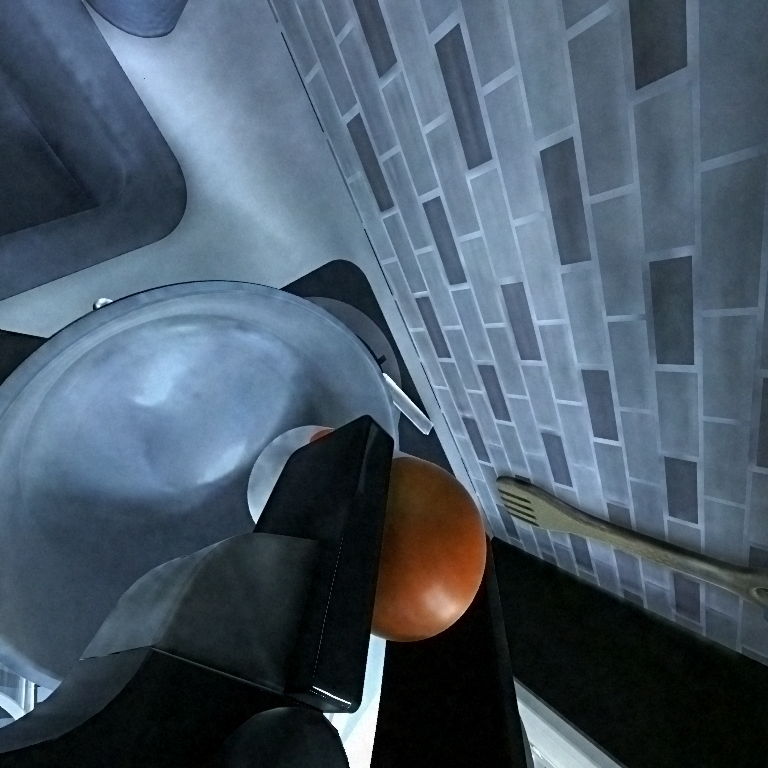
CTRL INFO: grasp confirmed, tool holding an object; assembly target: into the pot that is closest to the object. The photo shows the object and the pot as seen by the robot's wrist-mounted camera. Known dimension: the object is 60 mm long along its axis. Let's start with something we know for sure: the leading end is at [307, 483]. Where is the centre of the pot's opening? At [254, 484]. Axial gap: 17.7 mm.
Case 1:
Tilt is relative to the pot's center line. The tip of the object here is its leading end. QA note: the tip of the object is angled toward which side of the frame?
Right
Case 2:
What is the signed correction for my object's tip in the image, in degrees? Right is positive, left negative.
-5.8°
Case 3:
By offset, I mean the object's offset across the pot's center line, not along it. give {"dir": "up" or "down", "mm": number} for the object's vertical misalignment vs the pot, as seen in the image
{"dir": "up", "mm": 3.5}
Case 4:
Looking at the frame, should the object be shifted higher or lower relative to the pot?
Lower
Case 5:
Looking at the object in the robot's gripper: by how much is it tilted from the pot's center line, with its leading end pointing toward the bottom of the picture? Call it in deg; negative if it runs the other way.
6.2
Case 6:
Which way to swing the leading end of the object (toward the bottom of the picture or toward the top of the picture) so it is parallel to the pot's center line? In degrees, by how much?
Up, 6.2°
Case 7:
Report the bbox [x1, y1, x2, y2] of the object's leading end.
[246, 425, 358, 543]
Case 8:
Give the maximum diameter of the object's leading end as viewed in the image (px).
124 px
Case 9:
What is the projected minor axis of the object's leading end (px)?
105 px
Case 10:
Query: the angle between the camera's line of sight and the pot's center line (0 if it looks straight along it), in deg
27.5°
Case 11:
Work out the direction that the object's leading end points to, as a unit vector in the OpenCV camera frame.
[-0.55, 0.02, 0.83]
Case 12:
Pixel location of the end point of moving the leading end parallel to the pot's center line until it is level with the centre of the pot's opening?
[282, 467]
